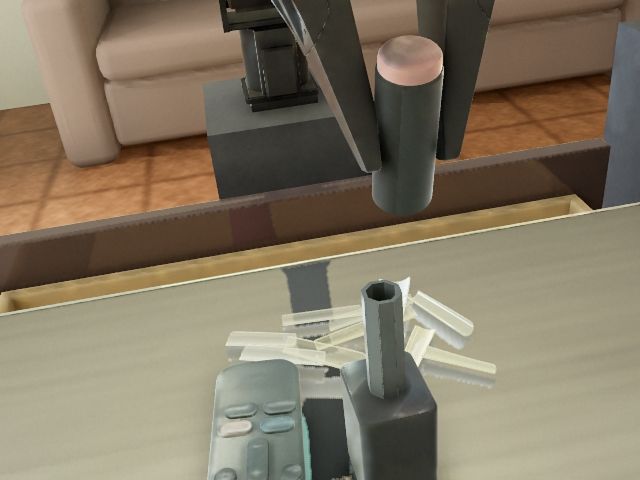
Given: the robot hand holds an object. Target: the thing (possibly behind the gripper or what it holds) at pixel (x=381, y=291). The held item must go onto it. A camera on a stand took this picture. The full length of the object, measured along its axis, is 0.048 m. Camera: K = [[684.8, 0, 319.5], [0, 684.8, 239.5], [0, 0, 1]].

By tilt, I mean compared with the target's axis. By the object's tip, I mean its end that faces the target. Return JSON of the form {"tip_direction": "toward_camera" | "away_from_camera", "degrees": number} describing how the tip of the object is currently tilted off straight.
{"tip_direction": "away_from_camera", "degrees": 17.7}
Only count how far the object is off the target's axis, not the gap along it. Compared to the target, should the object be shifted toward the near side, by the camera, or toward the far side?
Toward the near side, 1.5 mm.
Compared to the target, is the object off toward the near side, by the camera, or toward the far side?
Toward the far side, 1.5 mm.
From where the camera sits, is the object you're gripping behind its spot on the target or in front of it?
Behind
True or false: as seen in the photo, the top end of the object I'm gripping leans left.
False
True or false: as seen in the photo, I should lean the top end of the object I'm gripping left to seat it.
True
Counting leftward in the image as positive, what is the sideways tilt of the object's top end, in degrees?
-3.4°
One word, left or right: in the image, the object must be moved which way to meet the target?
left
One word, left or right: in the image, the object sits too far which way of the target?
right
